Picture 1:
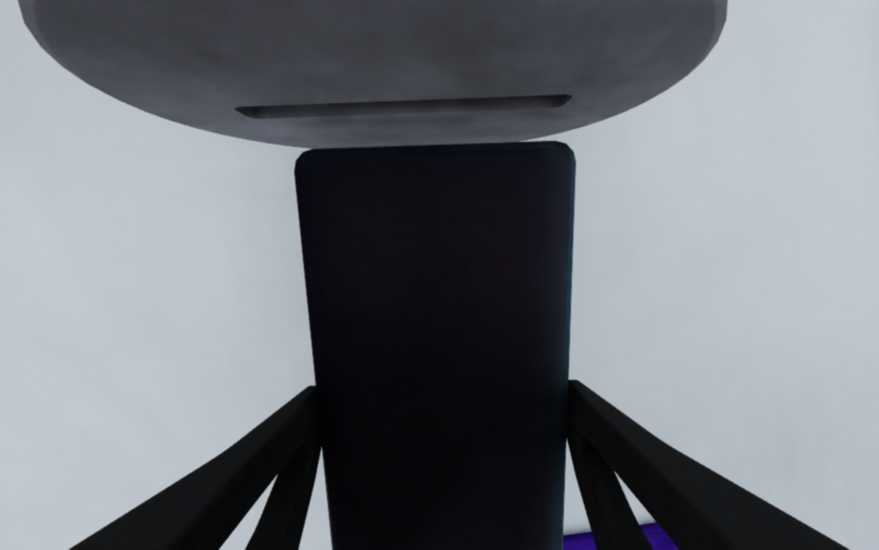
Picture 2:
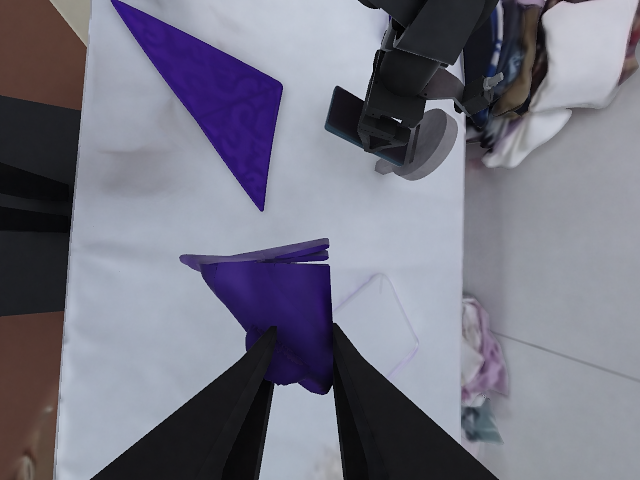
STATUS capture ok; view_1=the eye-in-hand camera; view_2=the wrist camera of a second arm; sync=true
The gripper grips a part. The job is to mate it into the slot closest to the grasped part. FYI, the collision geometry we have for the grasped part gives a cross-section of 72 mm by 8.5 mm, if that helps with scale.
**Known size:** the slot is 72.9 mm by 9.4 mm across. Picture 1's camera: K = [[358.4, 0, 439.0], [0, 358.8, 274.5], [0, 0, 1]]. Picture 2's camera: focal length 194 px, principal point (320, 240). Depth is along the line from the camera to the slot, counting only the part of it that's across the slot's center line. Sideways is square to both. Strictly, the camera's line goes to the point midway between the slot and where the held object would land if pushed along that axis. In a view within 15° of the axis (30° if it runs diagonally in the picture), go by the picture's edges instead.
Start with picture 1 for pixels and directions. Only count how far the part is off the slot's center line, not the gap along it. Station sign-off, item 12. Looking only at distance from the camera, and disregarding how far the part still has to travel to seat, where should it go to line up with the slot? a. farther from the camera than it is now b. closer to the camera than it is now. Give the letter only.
b

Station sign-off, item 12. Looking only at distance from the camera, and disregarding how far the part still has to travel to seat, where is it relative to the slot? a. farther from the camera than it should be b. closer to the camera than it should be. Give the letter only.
a

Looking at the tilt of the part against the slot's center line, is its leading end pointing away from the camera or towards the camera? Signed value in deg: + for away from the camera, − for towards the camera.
-1

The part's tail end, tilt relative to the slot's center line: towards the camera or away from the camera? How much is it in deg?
Away, 1 deg

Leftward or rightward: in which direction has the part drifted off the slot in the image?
Rightward

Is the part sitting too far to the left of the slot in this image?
No
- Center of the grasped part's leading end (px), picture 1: (434, 146)
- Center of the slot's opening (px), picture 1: (403, 107)
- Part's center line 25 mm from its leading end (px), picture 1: (437, 242)
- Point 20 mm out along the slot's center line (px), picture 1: (408, 198)
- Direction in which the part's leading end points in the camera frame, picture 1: [-0.03, -0.98, -0.18]
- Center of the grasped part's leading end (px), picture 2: (406, 148)
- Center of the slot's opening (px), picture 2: (414, 143)
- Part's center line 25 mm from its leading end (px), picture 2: (395, 142)
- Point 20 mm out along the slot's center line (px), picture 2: (406, 138)
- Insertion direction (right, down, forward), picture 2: [0.90, 0.25, 0.36]
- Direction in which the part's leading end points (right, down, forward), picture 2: [0.91, 0.25, 0.34]
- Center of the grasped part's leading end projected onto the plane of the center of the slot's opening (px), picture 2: (408, 150)
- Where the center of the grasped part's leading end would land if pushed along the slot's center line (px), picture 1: (433, 120)

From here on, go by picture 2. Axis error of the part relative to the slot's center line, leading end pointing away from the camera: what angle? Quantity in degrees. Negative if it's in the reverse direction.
-1

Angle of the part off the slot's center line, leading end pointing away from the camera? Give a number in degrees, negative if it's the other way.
-1

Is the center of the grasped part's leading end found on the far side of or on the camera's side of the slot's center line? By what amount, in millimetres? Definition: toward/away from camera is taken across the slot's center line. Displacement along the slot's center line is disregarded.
Far side, 4.5 mm

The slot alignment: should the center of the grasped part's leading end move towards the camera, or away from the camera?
Towards

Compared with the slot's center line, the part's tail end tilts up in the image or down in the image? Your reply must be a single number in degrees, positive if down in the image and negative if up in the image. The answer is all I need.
1
